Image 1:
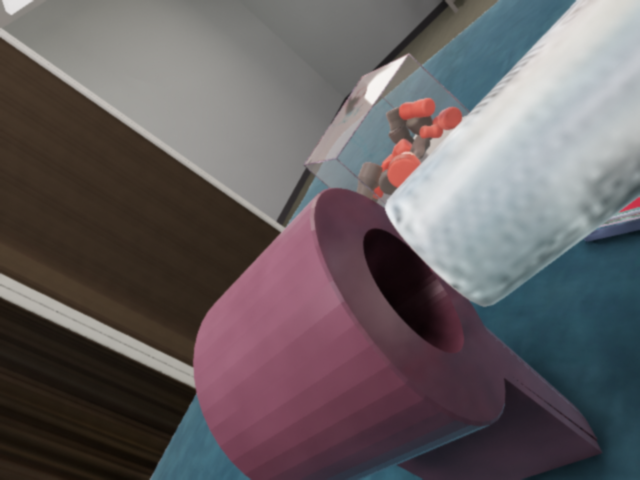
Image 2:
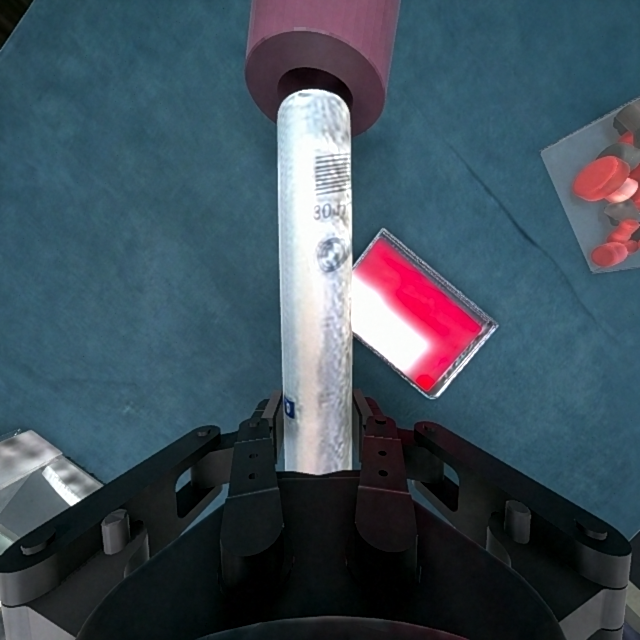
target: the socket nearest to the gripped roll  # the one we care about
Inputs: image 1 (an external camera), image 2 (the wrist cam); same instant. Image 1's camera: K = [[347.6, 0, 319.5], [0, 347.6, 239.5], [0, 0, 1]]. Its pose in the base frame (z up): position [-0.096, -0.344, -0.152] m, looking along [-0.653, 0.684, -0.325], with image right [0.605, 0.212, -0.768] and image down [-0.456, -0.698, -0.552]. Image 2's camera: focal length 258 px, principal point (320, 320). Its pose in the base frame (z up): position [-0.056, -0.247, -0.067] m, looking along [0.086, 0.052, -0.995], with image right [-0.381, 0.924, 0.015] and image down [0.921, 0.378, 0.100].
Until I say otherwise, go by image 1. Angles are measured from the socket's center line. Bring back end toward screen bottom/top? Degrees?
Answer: Toward screen bottom, 5°
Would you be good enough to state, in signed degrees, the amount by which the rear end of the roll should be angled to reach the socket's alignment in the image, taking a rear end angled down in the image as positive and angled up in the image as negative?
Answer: +5°
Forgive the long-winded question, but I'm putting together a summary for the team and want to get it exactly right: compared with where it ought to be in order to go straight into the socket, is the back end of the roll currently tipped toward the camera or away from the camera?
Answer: Away
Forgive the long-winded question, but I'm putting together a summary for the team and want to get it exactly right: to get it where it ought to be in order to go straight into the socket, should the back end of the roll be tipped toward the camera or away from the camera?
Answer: Toward
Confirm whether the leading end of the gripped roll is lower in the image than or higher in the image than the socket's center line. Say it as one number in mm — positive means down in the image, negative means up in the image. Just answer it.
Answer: -3
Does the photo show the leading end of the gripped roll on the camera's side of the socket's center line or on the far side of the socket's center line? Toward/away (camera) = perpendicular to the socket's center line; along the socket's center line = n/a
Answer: camera's side
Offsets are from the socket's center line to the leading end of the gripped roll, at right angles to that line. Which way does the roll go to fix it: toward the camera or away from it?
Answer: Away from the camera, 2 mm.
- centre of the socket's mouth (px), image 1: (414, 284)
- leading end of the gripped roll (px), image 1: (432, 253)
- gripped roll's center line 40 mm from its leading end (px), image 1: (575, 123)
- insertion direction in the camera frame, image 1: [-0.64, 0.61, 0.46]
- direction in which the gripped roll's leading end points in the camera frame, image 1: [-0.64, 0.69, 0.34]
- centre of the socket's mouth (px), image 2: (315, 100)
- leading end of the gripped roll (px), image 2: (313, 114)
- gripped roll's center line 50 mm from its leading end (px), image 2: (315, 220)
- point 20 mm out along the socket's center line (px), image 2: (309, 142)
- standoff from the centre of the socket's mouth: 9 mm
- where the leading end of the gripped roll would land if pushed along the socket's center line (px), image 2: (316, 94)
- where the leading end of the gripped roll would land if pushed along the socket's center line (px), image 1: (404, 275)
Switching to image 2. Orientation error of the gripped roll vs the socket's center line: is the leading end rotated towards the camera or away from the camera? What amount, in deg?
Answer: away, 1 degree
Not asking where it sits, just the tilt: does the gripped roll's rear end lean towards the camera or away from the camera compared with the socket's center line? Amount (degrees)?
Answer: towards, 1 degree
